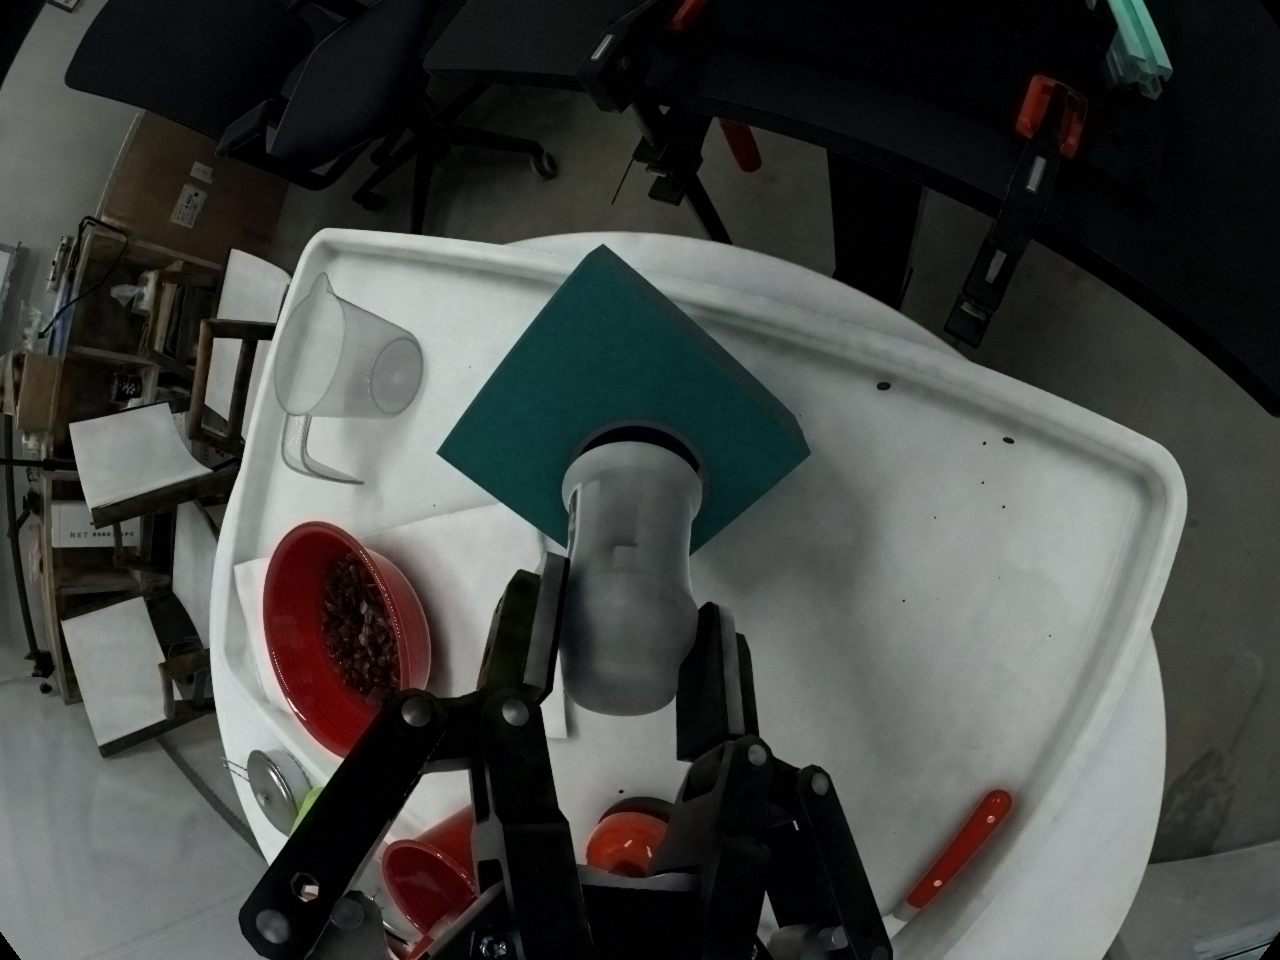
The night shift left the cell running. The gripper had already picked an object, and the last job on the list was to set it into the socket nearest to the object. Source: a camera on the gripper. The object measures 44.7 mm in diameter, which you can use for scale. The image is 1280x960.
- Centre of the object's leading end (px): x=631, y=493
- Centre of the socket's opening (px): x=637, y=485
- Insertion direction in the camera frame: [0.07, -0.50, 0.86]
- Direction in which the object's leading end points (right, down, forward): [0.03, -0.70, 0.72]
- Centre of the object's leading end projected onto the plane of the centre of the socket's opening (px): x=635, y=470

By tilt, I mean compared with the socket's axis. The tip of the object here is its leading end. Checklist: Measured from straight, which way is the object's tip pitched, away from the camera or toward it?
The tip is pitched 13° toward the camera.

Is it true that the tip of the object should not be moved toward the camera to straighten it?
Yes

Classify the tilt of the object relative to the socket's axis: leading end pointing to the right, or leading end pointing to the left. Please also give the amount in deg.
4° left

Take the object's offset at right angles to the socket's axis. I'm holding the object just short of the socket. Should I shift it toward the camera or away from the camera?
I should shift it away from the camera.

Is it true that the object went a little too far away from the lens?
No
